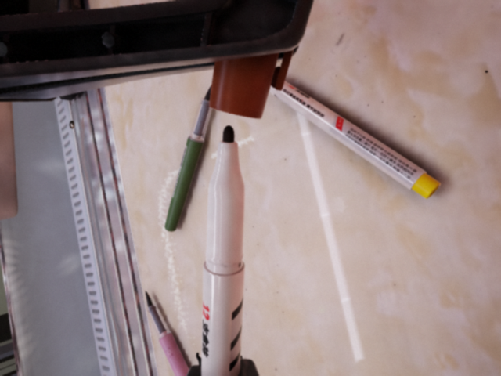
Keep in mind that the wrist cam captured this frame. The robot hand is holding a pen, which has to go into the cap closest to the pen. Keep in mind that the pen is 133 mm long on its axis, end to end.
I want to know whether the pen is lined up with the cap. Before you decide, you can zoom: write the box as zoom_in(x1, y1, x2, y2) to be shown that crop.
zoom_in(120, 50, 320, 250)
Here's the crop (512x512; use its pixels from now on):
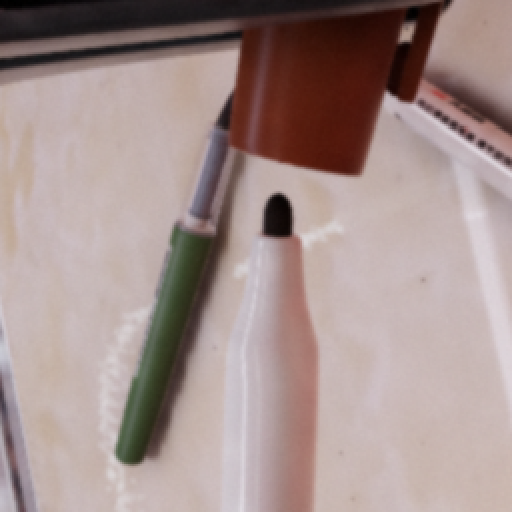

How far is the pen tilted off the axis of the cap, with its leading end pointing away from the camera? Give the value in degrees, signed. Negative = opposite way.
0

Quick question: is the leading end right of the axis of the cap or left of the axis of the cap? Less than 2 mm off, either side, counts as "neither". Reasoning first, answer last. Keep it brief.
Leading end at x=278, y=192, cap at x=295, y=160
Gap along the axis ≈ 3.0 mm
Pushed straight in, it lands at x=286, y=156
Its miss has a component of 9.5 px left
Scale that way ≈ 12.71 px/mm
Offset = 9.5 / 12.71 = 0.7 mm
Answer: neither

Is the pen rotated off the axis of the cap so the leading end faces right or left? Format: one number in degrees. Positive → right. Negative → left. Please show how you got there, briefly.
Leading end at x=278, y=192
20 mm back along its center line: x=271, y=421
If it were straight, that would be at x=233, y=417
The difference has a component of 38.2 px right
At about 11.31 px/mm, that's 38.2 / 11.31 = 3.4 mm
Its back end leans asin(3.4 / 20) = 10° that way, so its leading end points left
Answer: -10

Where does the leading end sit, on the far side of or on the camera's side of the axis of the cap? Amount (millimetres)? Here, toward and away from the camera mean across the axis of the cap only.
Hard to tell from this view: somewhere between 4.0 mm to the camera's side and 6.0 mm to the far side. A closer look or another angle would help.

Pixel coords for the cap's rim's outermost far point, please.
x=295, y=156

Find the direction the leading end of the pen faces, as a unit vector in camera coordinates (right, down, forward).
[0.05, -0.95, -0.30]

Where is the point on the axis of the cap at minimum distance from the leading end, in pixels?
x=287, y=198
